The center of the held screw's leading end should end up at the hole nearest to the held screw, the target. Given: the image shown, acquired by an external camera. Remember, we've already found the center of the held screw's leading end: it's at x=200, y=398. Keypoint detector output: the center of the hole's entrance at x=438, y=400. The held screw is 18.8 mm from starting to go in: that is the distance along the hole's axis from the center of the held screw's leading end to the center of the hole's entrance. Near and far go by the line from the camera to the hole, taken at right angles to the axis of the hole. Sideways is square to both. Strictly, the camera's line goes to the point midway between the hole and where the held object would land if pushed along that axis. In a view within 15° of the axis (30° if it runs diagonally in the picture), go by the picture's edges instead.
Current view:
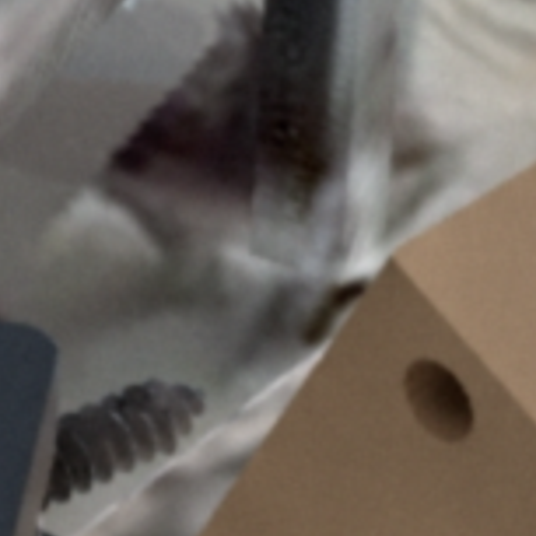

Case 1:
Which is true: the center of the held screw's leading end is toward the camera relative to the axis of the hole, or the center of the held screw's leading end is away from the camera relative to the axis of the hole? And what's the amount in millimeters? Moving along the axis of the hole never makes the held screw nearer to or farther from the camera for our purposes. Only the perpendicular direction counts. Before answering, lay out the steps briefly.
Leading end at x=200, y=398, hole at x=438, y=400
Gap along the axis ≈ 18.8 mm
Pushed straight in, it lands at x=436, y=252
Its miss has a component of 77.2 px toward the camera
Scale that way ≈ 11.02 px/mm
Offset = 77.2 / 11.02 = 7.0 mm
=> 7.0 mm toward
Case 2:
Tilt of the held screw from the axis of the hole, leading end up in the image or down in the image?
down
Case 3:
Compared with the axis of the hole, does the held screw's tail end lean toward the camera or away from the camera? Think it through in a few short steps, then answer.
If it were straight, the held screw would be seen about 55° from end-on
It's seen about 59° from end-on
Its tail end leans 59 - 55 = 4° away from the camera, so its leading end points toward the camera
=> away
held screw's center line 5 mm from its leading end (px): x=125, y=431
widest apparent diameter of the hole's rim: 92 px
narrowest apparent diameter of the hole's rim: 56 px
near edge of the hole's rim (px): x=463, y=385
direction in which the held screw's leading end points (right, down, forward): [0.79, -0.33, 0.51]
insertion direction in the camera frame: [0.70, -0.41, 0.58]
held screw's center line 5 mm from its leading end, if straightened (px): x=134, y=438
